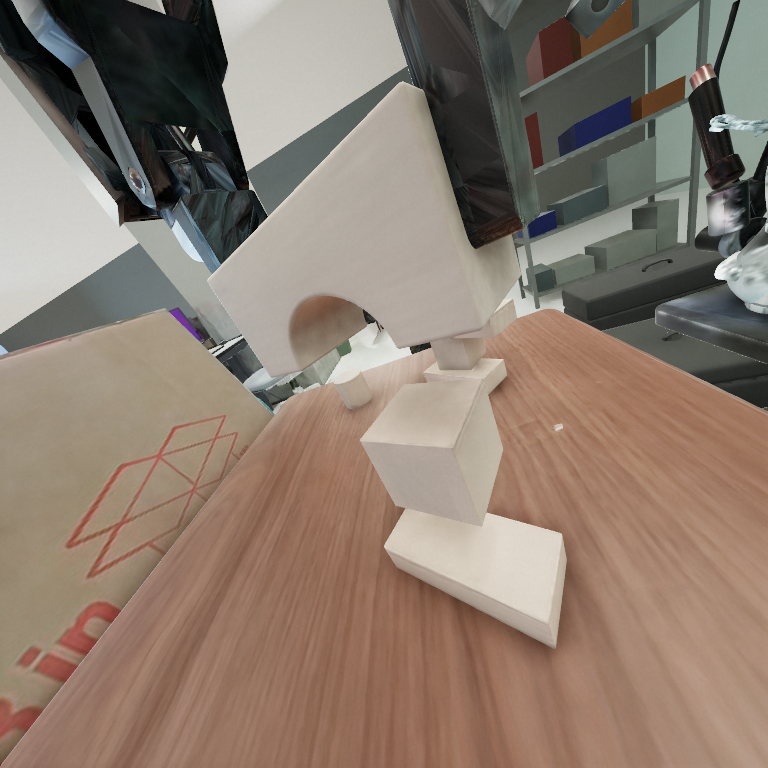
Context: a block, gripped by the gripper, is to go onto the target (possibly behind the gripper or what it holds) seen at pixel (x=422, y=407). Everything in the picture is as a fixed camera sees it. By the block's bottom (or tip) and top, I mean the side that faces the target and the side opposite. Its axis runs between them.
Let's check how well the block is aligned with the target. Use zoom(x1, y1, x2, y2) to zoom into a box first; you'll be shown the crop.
zoom(170, 150, 580, 560)
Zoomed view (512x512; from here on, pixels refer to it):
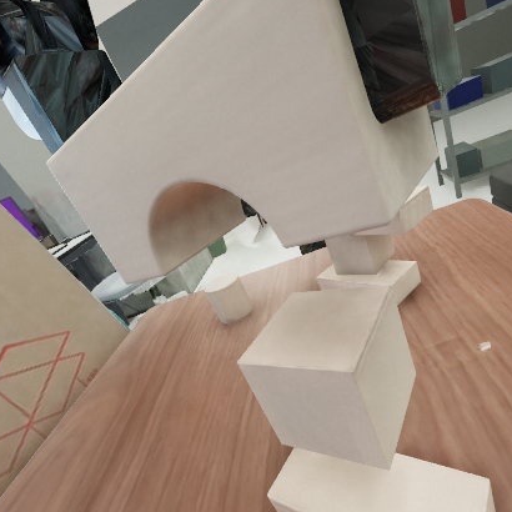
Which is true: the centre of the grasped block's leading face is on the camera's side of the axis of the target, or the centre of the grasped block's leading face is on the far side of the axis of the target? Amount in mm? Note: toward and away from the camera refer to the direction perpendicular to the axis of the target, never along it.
camera's side, 4 mm
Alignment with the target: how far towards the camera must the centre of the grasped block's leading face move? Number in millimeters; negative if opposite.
-4
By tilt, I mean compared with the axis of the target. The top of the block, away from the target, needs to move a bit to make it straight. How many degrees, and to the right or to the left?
1.6° to the right
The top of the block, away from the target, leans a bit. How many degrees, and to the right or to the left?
1.6° to the left
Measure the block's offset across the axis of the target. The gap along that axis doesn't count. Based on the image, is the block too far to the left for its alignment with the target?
Yes
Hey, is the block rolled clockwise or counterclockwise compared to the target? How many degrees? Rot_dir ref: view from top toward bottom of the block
clockwise, 1.7°
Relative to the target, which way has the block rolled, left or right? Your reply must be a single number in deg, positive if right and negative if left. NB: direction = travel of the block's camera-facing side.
-1.7
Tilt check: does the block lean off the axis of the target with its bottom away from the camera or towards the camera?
towards
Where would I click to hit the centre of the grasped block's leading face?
(259, 231)
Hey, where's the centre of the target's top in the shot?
(314, 322)
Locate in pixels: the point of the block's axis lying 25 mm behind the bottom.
(198, 99)
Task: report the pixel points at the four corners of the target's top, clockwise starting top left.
(290, 291), (393, 282), (353, 371), (233, 362)
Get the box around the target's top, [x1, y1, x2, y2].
[233, 282, 393, 371]
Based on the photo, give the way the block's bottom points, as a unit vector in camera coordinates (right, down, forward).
[0.41, 0.84, 0.35]
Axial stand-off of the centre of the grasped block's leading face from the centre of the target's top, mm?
26 mm
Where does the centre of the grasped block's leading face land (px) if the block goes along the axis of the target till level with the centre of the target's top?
(304, 335)
